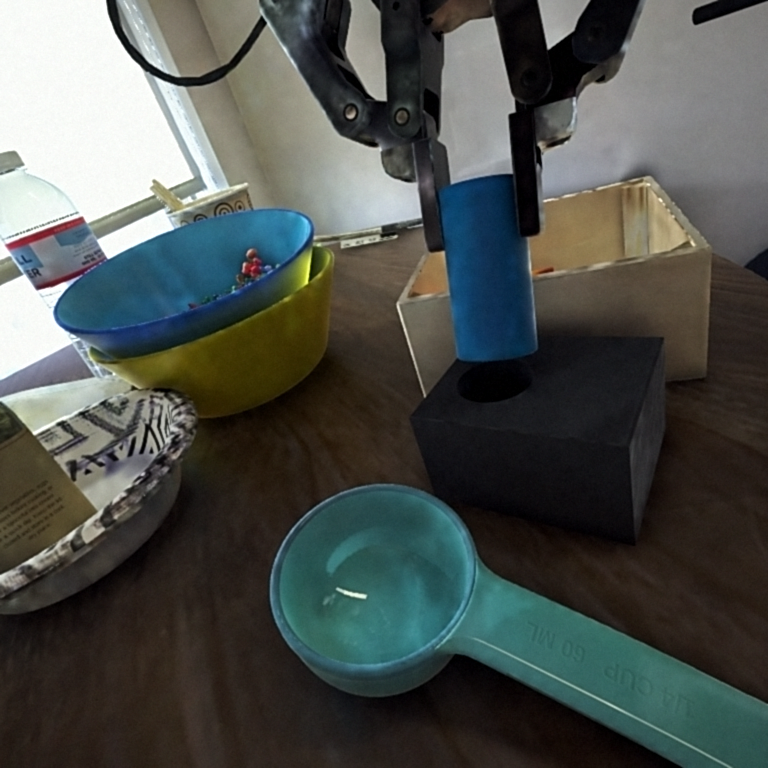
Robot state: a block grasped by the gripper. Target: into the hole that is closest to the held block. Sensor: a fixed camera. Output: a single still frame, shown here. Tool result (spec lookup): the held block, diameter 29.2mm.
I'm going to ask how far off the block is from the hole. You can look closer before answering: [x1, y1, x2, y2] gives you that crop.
[260, 160, 630, 530]
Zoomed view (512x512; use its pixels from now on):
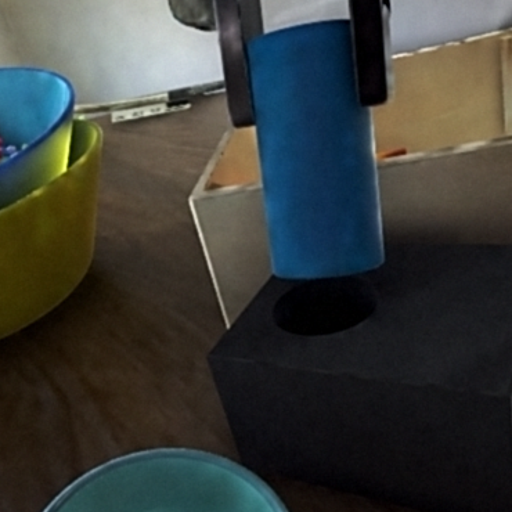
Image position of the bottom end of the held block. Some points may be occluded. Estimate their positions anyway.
[327, 267]
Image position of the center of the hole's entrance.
[324, 304]
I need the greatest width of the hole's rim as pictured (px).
108 px
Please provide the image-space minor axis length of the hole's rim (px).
57 px
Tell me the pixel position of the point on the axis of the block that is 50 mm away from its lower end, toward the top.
[307, 74]
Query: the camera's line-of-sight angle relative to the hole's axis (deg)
58°
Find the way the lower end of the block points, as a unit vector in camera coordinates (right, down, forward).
[0.15, 0.97, 0.20]
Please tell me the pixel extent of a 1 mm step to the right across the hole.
3.6
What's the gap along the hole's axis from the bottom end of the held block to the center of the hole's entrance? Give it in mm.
13.0 mm
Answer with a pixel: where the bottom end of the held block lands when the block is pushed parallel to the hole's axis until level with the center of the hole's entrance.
[336, 307]
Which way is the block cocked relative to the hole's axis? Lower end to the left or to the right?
left
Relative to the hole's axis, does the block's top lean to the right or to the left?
right
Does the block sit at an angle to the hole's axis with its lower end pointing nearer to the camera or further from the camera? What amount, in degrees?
nearer, 20°
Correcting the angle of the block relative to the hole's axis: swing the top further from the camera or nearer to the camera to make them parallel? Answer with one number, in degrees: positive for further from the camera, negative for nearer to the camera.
-20
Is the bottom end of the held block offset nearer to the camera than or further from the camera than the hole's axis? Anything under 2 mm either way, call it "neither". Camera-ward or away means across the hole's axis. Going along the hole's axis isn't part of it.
nearer
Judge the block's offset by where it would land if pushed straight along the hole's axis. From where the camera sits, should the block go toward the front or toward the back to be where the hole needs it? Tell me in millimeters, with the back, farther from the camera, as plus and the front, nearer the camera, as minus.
+3.0 mm
